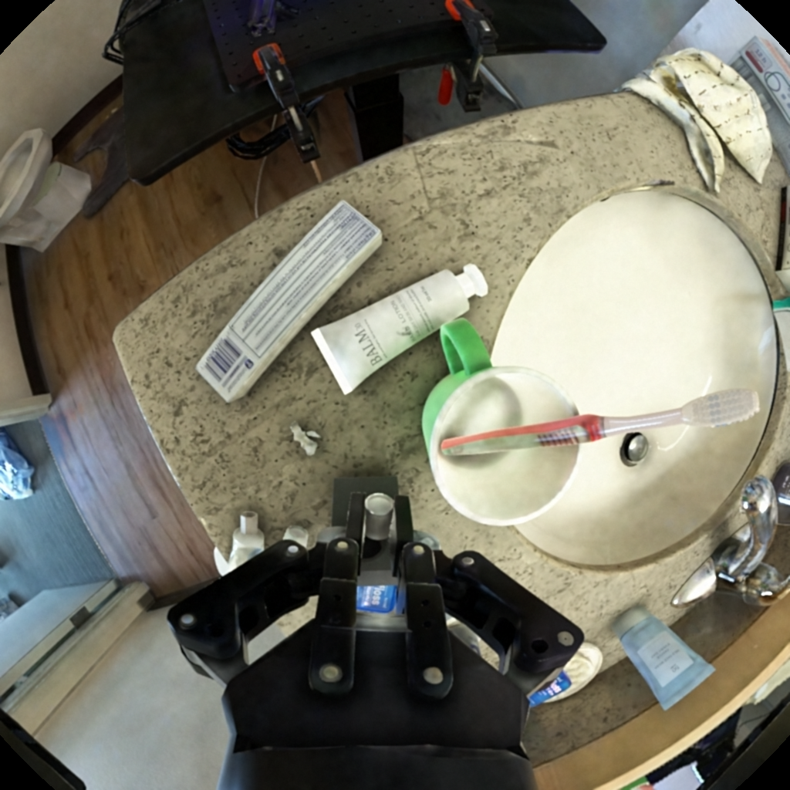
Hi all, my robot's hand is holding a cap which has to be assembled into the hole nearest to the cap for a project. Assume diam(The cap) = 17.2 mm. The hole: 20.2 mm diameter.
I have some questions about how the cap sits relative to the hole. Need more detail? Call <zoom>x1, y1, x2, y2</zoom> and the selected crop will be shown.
<zoom>310, 480, 420, 590</zoom>
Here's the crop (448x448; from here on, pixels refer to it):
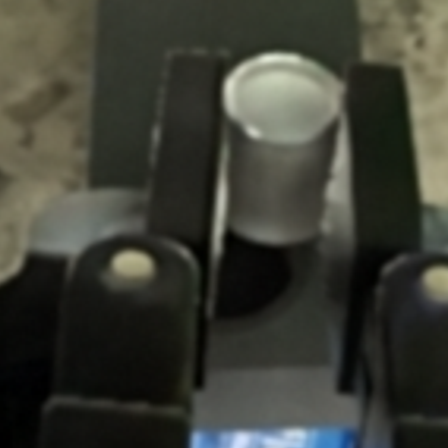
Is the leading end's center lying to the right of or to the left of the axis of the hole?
Right
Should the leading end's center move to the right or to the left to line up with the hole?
Left
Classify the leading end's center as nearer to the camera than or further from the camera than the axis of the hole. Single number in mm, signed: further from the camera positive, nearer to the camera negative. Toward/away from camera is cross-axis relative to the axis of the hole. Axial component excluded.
-1.4
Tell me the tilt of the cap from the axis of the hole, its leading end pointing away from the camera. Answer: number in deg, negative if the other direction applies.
-8.3
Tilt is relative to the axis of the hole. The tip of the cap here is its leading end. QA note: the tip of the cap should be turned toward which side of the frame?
Right
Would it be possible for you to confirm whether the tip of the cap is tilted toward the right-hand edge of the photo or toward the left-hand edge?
It is tilted toward the left-hand edge.
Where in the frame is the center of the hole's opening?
(220, 254)
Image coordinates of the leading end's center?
(276, 192)
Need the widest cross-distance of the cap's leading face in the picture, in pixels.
140 px
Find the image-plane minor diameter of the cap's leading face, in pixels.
104 px
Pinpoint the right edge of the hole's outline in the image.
(296, 251)
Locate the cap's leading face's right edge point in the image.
(346, 192)
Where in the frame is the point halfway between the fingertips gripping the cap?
(281, 122)
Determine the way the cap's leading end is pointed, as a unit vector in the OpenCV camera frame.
[-0.09, 0.87, 0.49]
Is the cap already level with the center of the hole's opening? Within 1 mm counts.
No
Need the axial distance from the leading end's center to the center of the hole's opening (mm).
18.6 mm
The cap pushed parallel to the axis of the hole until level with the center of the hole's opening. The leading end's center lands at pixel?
(277, 261)
